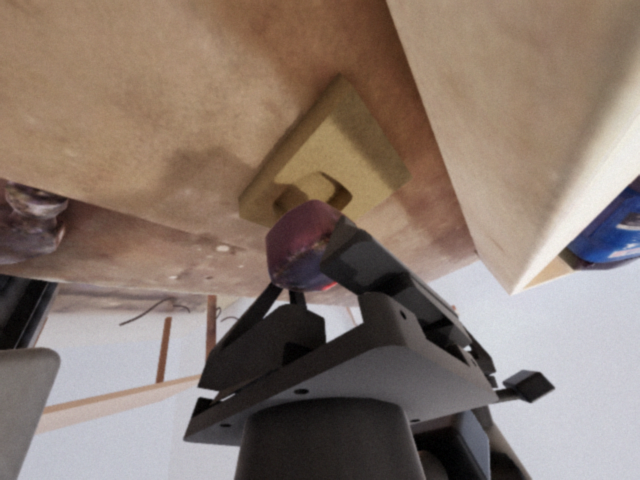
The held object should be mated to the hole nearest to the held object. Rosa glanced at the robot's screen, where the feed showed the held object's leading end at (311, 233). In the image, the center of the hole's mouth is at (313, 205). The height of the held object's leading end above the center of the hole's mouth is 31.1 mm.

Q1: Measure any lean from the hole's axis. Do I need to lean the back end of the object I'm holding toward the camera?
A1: No.

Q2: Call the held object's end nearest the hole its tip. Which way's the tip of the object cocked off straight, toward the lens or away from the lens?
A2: Away

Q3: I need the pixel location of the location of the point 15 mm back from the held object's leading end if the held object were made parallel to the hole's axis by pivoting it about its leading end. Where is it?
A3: (316, 248)

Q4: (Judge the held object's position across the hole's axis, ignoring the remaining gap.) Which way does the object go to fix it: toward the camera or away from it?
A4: Away from the camera, 3.5 mm.

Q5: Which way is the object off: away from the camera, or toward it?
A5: toward

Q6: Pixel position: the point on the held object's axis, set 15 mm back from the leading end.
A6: (316, 247)

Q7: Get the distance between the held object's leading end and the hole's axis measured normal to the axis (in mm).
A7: 10.0 mm
